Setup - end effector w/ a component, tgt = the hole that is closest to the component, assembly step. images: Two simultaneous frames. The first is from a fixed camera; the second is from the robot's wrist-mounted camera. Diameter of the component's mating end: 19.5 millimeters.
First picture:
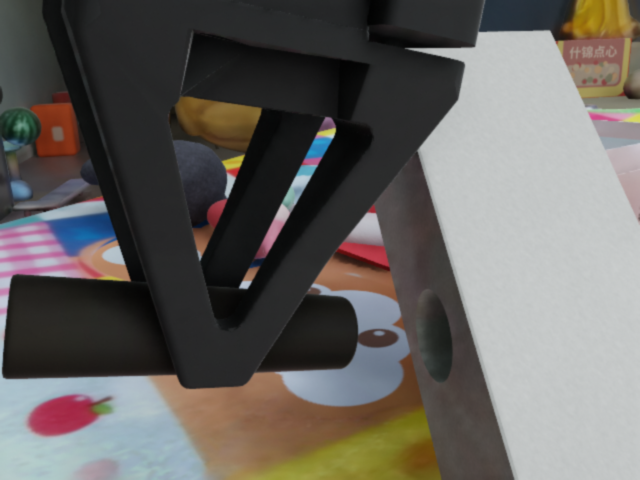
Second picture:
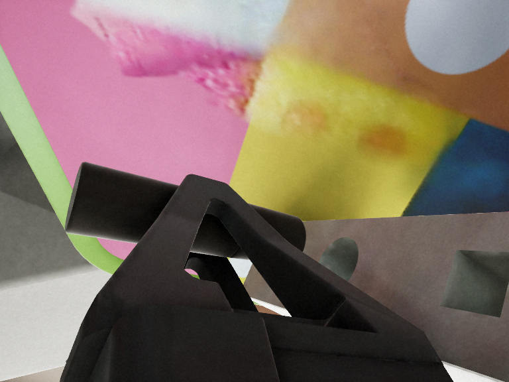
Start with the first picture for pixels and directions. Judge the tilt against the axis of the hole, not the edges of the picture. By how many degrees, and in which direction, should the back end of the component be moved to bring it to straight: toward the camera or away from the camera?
15°, away from the camera
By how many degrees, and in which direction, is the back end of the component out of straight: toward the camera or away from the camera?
15°, toward the camera
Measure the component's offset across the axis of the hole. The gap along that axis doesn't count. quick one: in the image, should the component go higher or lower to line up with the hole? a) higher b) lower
b
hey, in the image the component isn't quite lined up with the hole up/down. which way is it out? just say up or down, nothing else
up
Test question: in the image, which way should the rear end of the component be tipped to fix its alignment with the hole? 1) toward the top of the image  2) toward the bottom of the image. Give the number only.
2
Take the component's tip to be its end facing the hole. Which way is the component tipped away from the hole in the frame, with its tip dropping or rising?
dropping
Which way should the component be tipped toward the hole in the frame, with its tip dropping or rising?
rising
